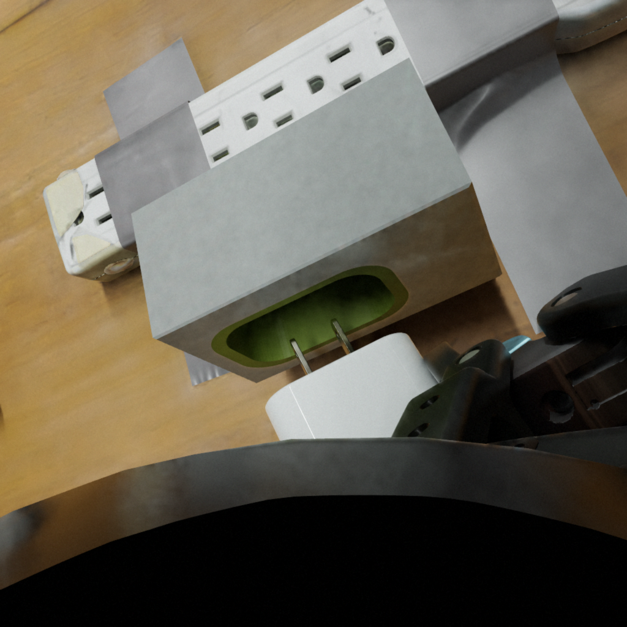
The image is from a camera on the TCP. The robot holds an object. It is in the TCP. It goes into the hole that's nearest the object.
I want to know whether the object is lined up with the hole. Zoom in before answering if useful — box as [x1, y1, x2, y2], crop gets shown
[210, 140, 540, 470]
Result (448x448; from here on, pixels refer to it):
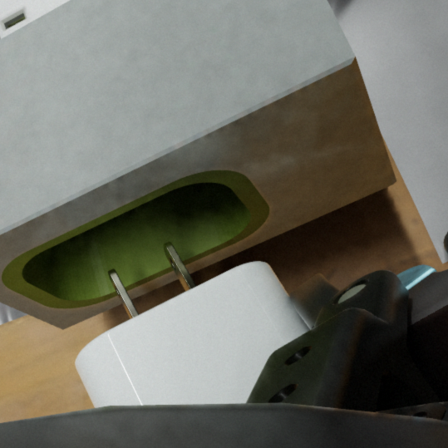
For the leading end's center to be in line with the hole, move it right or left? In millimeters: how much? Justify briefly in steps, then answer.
Leading end at (139, 259), hole at (138, 247)
Gap along the axis ≈ 2.7 mm
Pushed straight in, it lands at (135, 247)
Its miss has a component of 3.0 px left
Scale that way ≈ 4.81 px/mm
Offset = 3.0 / 4.81 = 0.6 mm
=> 0.6 mm right
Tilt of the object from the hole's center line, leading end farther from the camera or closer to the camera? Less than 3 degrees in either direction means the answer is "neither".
neither
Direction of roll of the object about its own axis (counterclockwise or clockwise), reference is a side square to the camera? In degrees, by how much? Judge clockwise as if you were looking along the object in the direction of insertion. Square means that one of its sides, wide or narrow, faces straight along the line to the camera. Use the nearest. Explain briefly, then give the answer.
Across its leading end, its midline runs from (108, 274) to (169, 244)
Square to the camera, that would run from (108, 275) to (169, 242)
So it's rolled about 7° clockwise
=> 7 degrees clockwise
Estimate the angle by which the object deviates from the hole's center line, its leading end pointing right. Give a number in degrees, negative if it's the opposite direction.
-11
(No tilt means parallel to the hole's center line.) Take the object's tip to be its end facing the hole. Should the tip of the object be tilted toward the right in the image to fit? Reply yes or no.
yes
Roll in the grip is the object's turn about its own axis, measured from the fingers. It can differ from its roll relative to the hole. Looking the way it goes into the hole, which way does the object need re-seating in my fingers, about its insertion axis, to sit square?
Counterclockwise
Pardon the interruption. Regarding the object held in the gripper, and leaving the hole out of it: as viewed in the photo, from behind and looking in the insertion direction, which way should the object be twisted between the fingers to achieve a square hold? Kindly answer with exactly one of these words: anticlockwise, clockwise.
anticlockwise
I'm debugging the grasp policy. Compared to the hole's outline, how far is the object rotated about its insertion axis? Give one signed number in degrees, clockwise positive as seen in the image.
19°
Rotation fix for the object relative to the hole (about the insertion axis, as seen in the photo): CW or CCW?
CCW
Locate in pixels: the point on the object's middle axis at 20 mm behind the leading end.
(183, 340)
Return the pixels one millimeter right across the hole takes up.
4.8
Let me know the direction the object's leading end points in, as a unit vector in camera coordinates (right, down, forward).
[-0.44, -0.78, 0.44]
